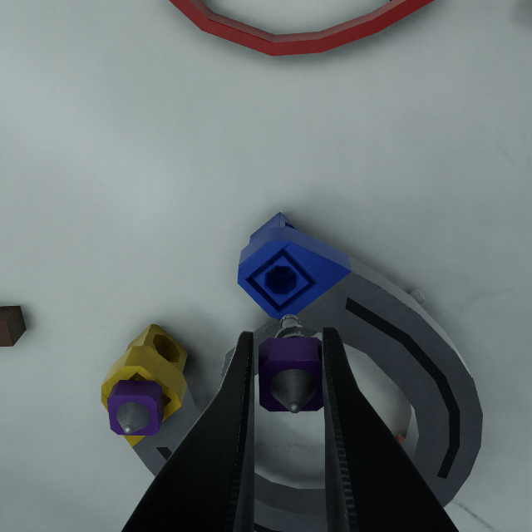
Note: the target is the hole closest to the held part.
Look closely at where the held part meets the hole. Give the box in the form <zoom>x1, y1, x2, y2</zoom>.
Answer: <zoom>190, 220, 350, 380</zoom>
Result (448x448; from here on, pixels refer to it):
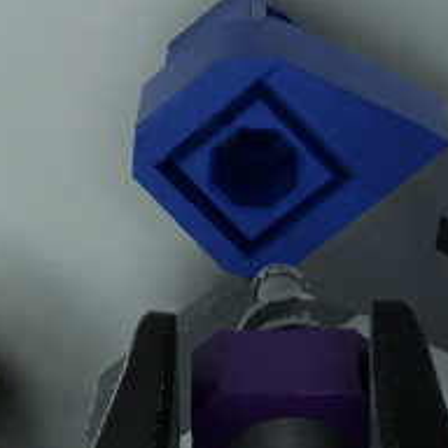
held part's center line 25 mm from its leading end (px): (286, 411)
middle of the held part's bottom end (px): (278, 278)
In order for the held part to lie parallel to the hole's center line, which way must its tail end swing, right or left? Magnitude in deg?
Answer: left, 2°
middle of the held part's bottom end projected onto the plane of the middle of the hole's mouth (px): (277, 187)
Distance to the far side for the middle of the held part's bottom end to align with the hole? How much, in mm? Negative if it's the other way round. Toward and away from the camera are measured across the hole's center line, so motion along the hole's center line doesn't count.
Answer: -2
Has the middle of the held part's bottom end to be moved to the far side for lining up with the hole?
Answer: no
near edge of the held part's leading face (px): (278, 258)
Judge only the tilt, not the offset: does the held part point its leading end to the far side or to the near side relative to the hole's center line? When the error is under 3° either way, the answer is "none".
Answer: near side
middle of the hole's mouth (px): (256, 171)
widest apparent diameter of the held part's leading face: 50 px
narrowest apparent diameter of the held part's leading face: 40 px
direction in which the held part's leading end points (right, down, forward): [0.00, -0.52, 0.85]
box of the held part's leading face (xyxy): [253, 258, 303, 298]
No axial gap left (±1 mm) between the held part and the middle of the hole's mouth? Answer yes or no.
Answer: no
